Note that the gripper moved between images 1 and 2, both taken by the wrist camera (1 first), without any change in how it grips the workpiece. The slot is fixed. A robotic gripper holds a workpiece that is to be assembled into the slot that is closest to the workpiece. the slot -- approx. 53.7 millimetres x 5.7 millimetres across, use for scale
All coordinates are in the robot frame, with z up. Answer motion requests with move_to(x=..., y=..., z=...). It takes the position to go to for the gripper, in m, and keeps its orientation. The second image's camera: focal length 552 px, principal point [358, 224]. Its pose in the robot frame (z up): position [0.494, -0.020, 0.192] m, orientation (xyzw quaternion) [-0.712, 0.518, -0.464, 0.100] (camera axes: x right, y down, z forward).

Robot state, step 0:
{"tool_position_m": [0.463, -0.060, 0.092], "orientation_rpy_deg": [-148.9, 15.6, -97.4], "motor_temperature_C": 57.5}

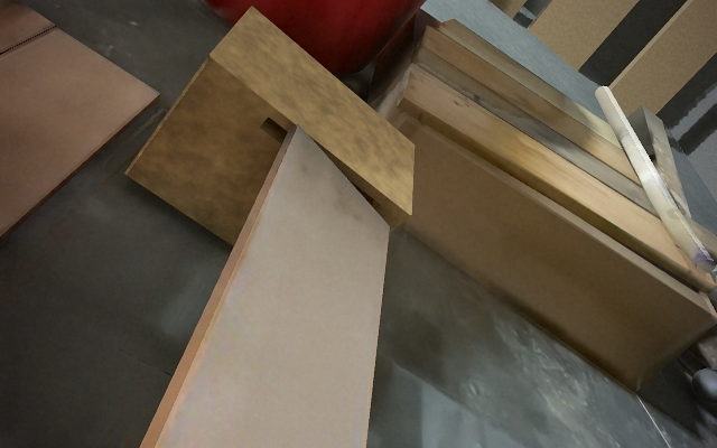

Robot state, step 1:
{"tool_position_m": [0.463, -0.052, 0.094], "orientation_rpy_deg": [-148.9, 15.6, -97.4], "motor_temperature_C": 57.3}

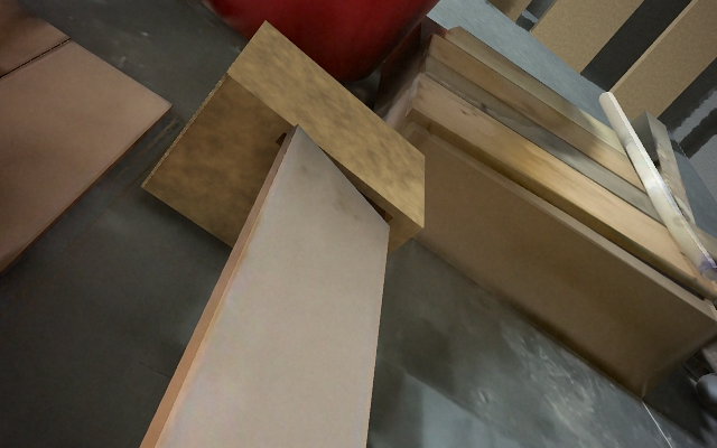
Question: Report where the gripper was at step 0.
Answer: [0.463, -0.060, 0.092]
